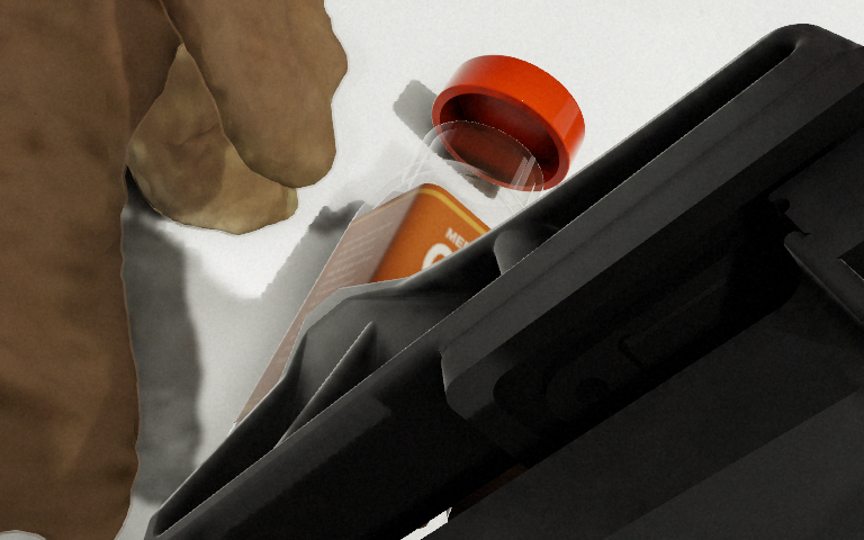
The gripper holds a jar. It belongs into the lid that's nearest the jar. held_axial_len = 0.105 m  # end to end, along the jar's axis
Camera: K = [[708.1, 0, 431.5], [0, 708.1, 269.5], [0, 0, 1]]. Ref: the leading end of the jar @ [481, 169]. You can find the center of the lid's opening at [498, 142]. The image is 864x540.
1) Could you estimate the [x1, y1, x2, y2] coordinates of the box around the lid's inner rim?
[440, 93, 559, 185]
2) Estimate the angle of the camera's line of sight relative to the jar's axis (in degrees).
52
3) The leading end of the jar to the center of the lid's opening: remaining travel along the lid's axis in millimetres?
8.3 mm
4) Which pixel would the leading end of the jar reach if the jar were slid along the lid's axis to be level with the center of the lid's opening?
[493, 148]
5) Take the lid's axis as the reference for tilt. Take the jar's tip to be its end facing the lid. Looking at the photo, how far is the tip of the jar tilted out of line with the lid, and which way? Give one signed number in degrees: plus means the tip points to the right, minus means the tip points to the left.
-4°
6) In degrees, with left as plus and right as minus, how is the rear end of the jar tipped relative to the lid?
-4°
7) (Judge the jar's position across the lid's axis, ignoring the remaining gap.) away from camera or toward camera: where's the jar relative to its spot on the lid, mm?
away from camera, 4.1 mm
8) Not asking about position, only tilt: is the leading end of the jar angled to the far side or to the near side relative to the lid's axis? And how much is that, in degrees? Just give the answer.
7° to the far side
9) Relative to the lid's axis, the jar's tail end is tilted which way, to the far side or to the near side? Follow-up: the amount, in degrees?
7° to the near side
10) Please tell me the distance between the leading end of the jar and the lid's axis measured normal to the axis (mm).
4.1
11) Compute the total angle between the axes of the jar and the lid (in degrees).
8
